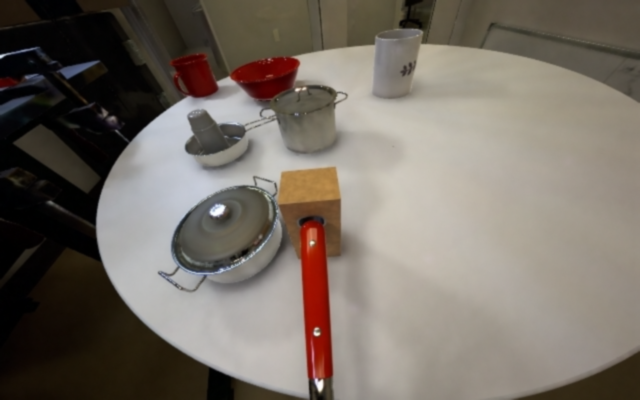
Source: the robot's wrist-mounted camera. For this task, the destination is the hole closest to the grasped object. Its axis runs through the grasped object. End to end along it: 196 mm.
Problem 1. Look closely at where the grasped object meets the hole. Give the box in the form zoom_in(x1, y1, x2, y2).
zoom_in(250, 180, 400, 330)
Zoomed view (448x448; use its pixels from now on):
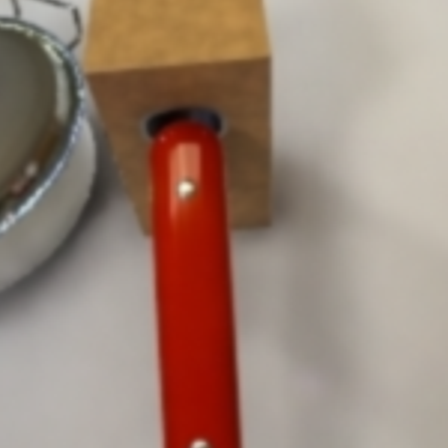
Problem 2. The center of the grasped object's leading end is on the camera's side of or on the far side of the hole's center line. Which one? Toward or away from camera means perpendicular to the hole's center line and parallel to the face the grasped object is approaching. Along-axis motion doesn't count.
camera's side
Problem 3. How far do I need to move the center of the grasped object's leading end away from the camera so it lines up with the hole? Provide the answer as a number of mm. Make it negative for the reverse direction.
3.7
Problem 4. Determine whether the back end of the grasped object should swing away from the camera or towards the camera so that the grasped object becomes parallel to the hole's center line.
towards
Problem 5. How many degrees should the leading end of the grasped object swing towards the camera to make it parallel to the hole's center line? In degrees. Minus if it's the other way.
-14
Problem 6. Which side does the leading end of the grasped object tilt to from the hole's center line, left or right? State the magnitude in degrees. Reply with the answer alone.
left, 2°
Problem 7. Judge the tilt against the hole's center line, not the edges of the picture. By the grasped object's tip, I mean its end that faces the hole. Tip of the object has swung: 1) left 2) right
1
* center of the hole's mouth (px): [183, 126]
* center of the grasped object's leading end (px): [185, 122]
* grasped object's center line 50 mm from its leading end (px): [198, 347]
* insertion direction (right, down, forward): [-0.05, -0.74, 0.67]
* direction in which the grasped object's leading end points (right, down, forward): [-0.07, -0.88, 0.46]
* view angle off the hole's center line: 55°
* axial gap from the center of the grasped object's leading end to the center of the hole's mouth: 1.4 mm
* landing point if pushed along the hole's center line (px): [184, 117]
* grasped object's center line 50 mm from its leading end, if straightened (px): [190, 336]
